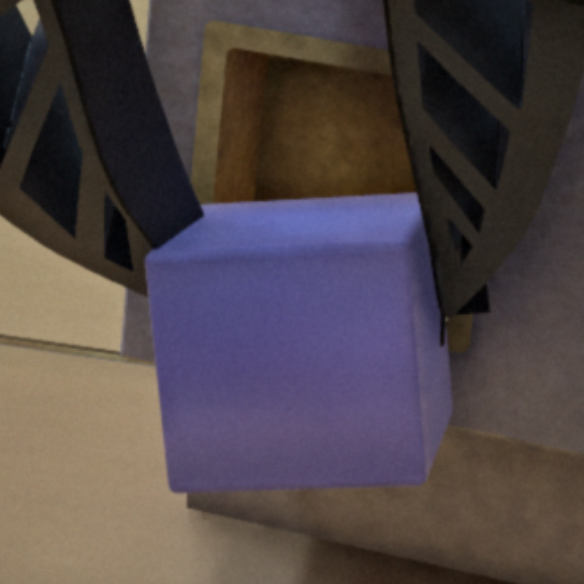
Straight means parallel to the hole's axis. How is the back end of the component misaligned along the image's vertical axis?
Tilted up
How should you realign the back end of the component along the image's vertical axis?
Tilt it down
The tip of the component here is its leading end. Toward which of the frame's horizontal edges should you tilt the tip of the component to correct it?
Toward the top edge
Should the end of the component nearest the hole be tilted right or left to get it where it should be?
right
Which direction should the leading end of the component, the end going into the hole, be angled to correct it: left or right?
right
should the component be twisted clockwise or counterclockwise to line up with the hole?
clockwise
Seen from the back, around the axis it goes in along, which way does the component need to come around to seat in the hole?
Clockwise
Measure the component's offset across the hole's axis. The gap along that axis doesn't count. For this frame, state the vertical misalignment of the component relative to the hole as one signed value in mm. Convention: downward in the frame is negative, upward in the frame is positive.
-14.2 mm
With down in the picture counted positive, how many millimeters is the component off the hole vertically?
14.2 mm
